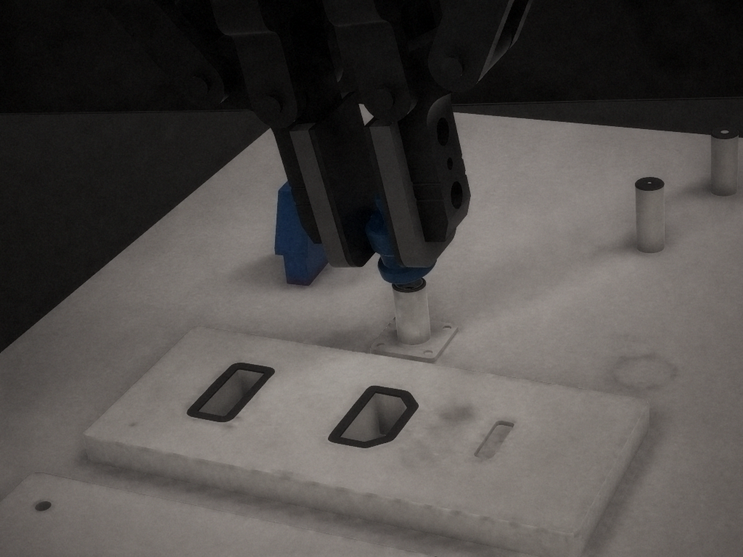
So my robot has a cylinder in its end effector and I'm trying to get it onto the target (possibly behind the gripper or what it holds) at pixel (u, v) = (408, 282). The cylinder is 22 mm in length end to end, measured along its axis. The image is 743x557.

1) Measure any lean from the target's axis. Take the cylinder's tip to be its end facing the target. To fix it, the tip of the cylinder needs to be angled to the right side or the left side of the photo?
It needs to be angled to the left side.

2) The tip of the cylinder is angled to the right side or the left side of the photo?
It is angled to the right side.

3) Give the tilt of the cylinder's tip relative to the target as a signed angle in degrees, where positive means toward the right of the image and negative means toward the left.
+13°

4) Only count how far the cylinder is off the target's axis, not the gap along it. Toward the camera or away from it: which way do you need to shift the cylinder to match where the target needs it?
Toward

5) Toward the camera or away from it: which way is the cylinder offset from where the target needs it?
Away

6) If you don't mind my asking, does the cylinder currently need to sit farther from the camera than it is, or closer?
closer

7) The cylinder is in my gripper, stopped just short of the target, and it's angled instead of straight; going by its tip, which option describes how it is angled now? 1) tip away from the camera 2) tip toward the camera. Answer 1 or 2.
1

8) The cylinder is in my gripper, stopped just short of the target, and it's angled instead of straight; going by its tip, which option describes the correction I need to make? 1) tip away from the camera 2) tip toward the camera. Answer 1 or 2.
2

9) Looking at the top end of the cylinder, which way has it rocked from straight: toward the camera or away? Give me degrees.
Toward the camera, 9°
